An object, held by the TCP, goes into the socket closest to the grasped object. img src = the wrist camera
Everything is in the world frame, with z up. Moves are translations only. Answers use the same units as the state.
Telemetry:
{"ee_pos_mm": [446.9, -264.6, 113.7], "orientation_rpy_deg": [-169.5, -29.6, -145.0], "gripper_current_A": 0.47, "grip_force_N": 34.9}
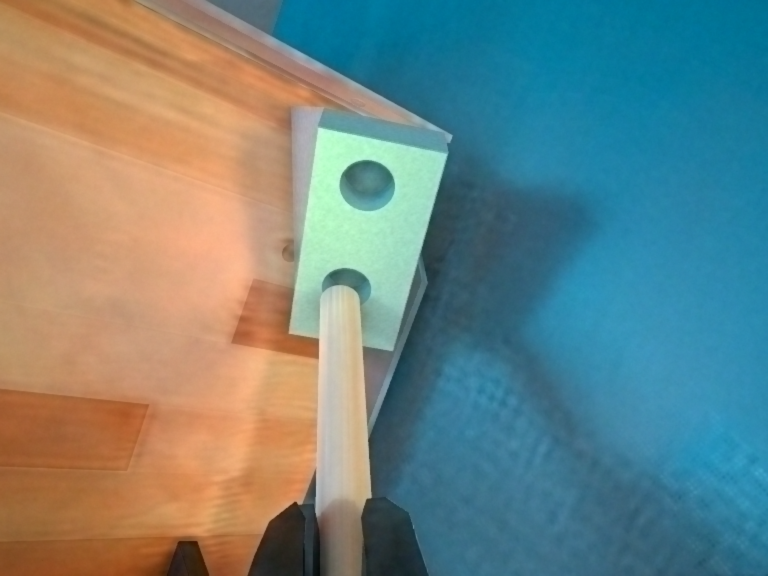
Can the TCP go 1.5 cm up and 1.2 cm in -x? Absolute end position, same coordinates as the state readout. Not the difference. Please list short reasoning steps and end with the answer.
Now at [446.9, -264.6, 113.7]
Move by [-12.0, 0.0, 15.0]
x: 446.9 - 12.0 = 434.9
y: -264.6 + 0.0 = -264.6
z: 113.7 + 15.0 = 128.7
Answer: [434.9, -264.6, 128.7]
